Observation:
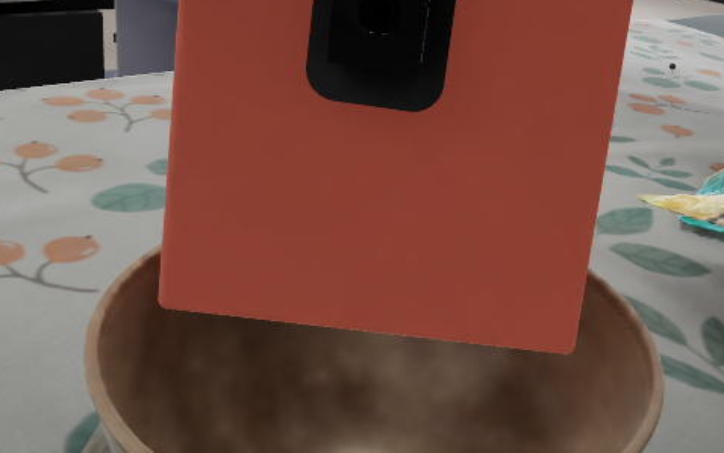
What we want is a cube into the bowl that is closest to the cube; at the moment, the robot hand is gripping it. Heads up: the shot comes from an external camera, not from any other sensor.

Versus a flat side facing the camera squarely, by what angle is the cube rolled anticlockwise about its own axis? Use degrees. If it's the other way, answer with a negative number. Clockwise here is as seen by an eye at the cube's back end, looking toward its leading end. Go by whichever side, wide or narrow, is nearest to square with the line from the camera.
-3

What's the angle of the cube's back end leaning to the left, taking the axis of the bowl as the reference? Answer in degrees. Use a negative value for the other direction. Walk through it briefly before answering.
Leading end at (372, 265)
30 mm back along its center line: (388, 132)
If it were straight, that would be at (385, 138)
The difference has a component of 1.9 px to the right
At about 4.8 px/mm, that's 1.9 / 4.8 = 0.4 mm
Its back end leans asin(0.4 / 30) = 1° that way, so its leading end points to the left
So: -1

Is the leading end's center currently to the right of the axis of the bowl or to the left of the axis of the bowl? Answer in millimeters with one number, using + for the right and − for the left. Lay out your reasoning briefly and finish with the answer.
Leading end at (372, 265), bowl at (387, 318)
Gap along the axis ≈ 7.6 mm
Pushed straight in, it lands at (369, 295)
Its miss has a component of 20.0 px to the left
Scale that way ≈ 4.6 px/mm
Offset = 20.0 / 4.6 = 4.3 mm
So: -4.3

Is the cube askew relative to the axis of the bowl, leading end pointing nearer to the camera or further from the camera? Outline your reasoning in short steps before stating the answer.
Leading end at (372, 265)
30 mm back along its center line: (388, 132)
If it were straight, that would be at (385, 138)
The difference has a component of 8.4 px further from the camera
At about 1.64 px/mm, that's 8.4 / 1.64 = 5.1 mm
Its back end leans asin(5.1 / 30) = 10° that way, so its leading end points nearer to the camera
So: nearer

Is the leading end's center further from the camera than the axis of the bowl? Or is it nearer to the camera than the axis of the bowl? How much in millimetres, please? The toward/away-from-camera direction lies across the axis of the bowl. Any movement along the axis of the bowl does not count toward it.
further, 8.3 mm

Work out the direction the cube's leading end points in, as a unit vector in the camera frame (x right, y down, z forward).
[-0.14, 0.97, 0.18]
